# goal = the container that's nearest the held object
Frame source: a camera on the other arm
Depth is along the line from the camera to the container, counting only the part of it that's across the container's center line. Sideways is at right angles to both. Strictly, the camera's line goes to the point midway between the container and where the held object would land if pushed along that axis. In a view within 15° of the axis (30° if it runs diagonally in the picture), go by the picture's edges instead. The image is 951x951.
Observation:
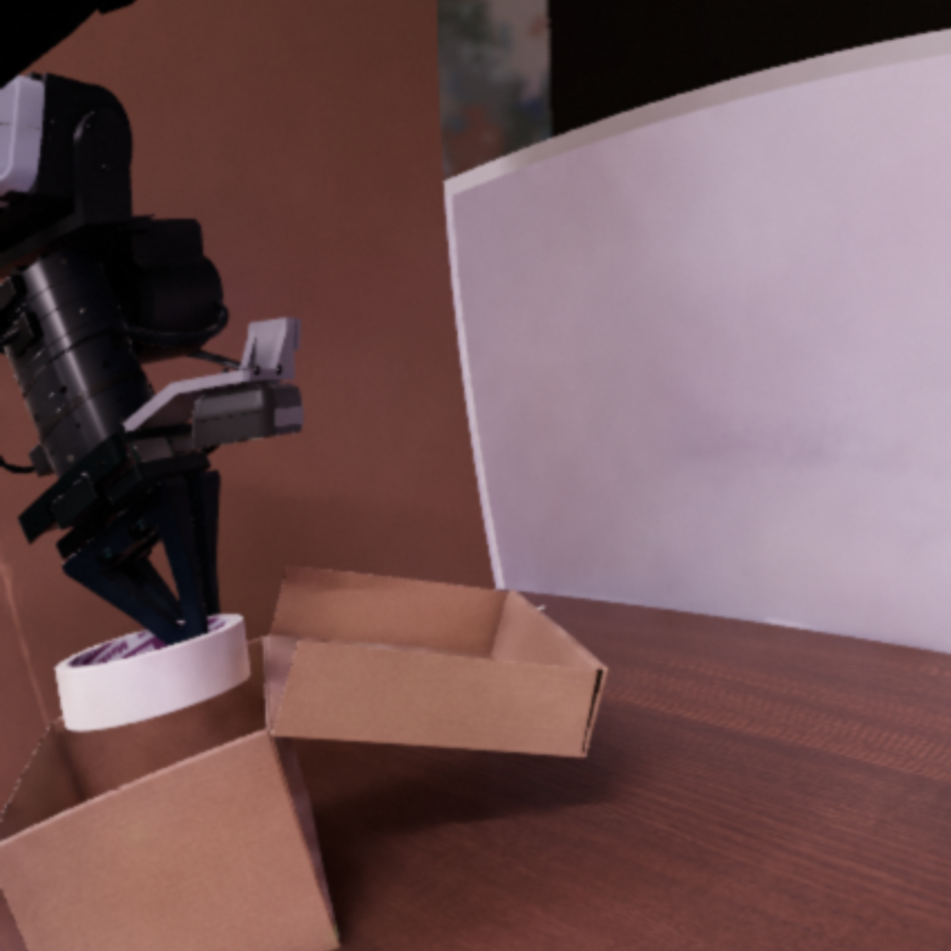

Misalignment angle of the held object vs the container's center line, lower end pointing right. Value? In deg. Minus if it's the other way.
-7

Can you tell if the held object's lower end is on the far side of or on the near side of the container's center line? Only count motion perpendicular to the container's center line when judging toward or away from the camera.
Near side

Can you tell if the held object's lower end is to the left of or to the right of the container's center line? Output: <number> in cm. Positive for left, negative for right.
-1.11

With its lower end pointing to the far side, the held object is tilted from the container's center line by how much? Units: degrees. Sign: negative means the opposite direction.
-2

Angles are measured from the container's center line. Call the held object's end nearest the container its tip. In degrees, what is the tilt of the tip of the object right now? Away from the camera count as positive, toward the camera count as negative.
-2°
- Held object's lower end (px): [157, 697]
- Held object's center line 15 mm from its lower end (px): [151, 663]
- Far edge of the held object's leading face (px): [151, 682]
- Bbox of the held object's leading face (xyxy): [66, 668, 250, 731]
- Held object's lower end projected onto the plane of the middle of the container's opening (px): [165, 725]
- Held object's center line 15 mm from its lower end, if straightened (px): [148, 665]
